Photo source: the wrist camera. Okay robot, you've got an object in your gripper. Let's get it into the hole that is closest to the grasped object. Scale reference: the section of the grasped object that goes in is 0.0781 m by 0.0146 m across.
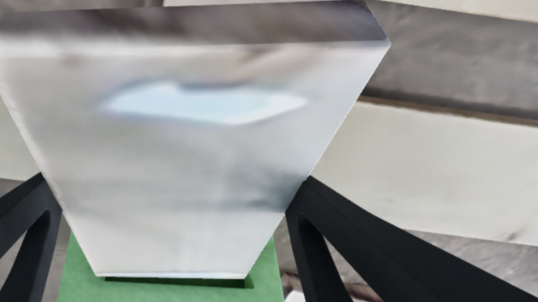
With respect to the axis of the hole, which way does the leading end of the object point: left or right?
Right
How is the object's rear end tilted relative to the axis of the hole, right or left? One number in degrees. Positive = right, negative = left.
-3
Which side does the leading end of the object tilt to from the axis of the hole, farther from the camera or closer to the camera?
Farther
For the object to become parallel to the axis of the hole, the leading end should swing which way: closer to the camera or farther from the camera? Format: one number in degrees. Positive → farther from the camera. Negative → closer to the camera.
-2
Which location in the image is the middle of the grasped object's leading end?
(168, 263)
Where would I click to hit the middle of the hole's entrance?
(177, 267)
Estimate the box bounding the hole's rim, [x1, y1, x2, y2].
[100, 246, 254, 289]
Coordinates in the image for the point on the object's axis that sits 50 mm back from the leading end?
(168, 227)
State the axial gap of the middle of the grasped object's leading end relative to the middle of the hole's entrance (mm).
5.1 mm
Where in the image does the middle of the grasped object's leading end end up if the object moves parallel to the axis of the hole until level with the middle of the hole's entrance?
(168, 266)
